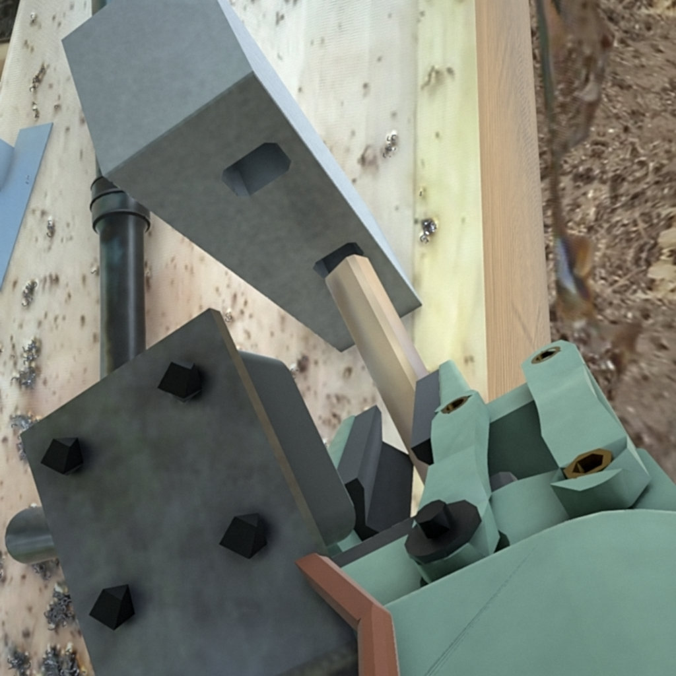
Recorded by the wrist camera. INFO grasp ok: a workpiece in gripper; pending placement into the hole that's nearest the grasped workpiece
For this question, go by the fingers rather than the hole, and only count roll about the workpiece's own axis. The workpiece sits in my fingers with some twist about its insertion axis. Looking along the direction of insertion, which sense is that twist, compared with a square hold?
Counterclockwise

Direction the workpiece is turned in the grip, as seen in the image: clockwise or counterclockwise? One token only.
counterclockwise

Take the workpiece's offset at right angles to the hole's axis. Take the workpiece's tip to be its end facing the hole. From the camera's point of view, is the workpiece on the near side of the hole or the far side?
The near side.

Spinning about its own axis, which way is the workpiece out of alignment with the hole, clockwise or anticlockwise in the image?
It's out anticlockwise.

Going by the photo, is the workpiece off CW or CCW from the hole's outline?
It's off 23° CCW.

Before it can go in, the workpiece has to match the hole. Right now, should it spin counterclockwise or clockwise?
clockwise
